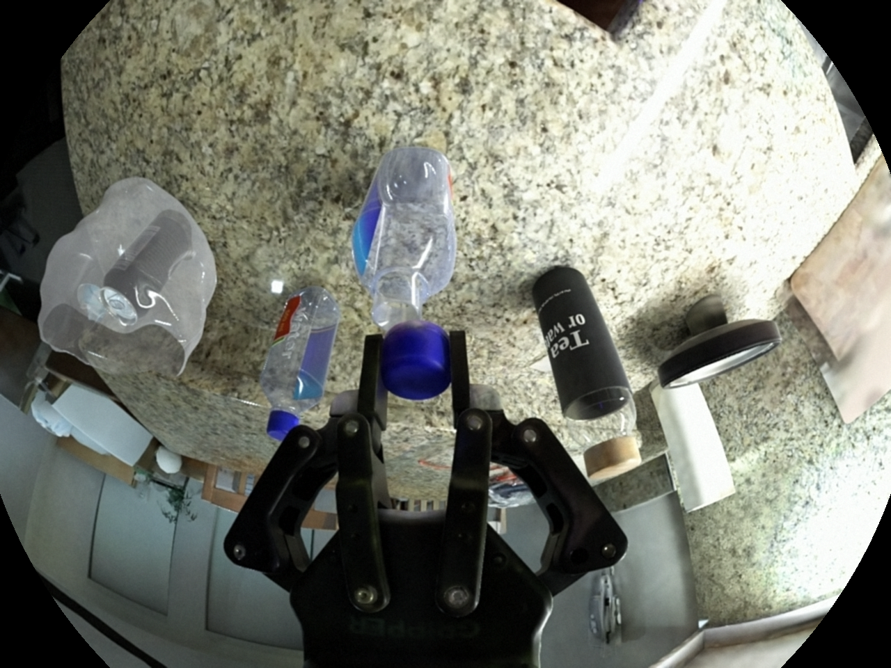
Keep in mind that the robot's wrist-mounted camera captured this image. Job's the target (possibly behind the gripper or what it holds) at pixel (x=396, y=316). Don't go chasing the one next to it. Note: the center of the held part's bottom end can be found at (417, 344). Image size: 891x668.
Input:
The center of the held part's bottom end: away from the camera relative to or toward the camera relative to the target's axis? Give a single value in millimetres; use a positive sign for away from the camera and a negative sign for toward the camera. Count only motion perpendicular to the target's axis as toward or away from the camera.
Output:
-2.7

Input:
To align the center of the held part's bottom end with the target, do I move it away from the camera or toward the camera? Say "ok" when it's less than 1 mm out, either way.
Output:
Away

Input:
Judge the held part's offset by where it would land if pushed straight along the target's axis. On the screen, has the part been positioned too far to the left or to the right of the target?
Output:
It has been positioned too far to the right.

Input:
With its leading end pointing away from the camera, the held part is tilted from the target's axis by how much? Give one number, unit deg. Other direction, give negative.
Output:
6
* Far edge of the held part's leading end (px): (415, 366)
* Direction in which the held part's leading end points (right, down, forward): [-0.03, -0.70, 0.71]
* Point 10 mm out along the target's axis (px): (395, 332)
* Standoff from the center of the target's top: 18.7 mm
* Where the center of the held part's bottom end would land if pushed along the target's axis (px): (418, 314)
